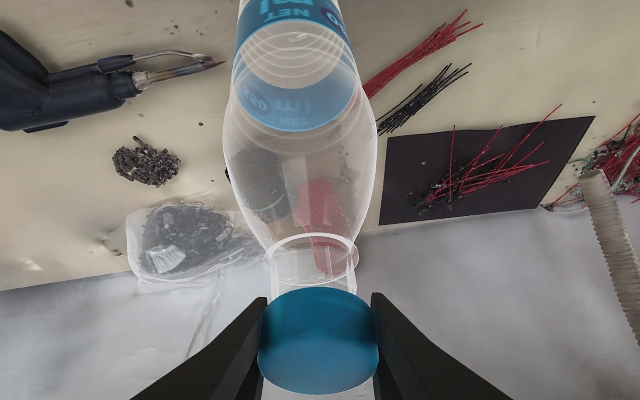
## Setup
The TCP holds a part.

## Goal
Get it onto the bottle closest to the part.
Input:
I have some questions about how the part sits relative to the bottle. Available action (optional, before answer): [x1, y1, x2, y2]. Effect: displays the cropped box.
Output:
[240, 240, 400, 400]
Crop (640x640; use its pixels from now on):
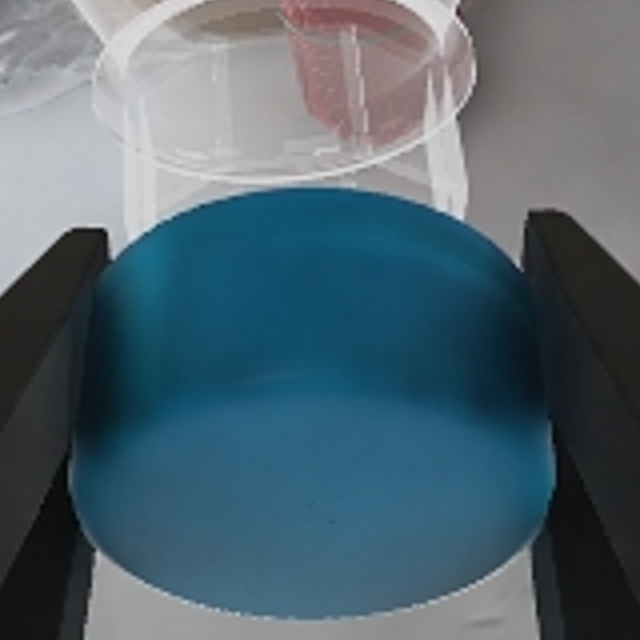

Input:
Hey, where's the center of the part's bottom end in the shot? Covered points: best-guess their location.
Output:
(311, 326)

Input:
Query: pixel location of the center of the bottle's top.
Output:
(298, 235)

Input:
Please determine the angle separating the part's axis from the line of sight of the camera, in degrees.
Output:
56

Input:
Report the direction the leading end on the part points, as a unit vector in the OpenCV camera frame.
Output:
[-0.01, -0.61, 0.79]

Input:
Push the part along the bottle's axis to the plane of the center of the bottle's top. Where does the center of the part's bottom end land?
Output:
(303, 239)

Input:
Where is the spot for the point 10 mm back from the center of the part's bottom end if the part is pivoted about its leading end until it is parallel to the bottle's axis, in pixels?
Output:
(324, 468)

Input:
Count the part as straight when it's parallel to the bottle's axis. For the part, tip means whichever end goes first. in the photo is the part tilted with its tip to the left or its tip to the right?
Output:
right

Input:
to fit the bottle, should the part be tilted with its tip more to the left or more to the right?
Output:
left

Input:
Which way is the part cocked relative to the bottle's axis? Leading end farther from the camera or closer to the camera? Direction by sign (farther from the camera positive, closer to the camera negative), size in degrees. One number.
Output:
+13

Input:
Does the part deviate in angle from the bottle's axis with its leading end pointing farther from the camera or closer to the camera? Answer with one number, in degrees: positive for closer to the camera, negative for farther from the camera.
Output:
-13
